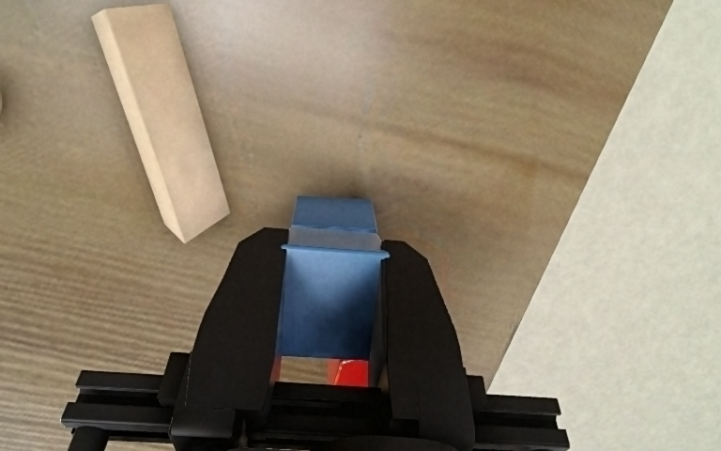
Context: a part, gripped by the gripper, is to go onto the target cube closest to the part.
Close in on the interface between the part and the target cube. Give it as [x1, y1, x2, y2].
[210, 150, 480, 420]
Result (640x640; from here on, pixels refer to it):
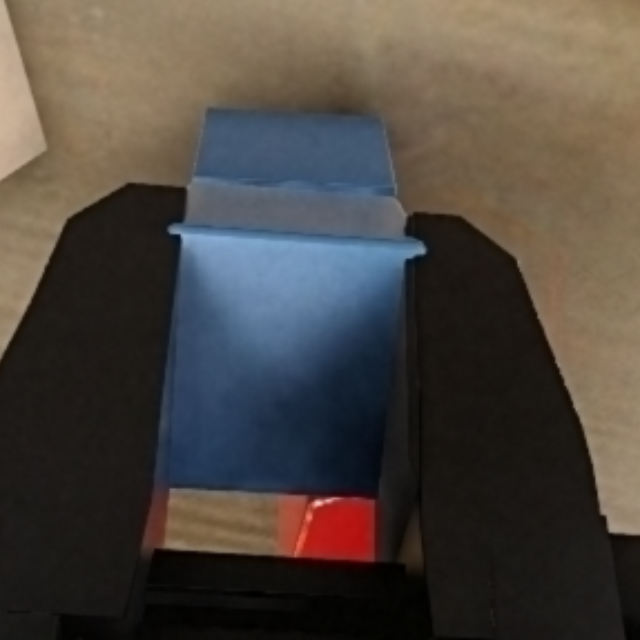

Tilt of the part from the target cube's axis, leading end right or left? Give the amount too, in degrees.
left, 1 degree

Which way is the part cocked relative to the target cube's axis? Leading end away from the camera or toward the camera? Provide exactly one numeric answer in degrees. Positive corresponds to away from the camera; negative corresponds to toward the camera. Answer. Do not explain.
+15

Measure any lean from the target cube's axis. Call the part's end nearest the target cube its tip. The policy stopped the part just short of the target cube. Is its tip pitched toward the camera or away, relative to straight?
Its tip is pitched away from the camera.

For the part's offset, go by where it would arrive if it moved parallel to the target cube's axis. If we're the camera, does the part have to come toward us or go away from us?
away from us
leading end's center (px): (285, 296)
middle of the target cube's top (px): (289, 275)
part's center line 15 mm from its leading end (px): (286, 328)
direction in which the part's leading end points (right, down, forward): [-0.07, -0.15, 0.99]
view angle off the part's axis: 14 degrees

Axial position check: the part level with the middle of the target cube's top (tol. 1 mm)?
no
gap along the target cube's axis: 18.3 mm
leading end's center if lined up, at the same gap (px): (288, 341)
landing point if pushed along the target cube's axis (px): (286, 233)
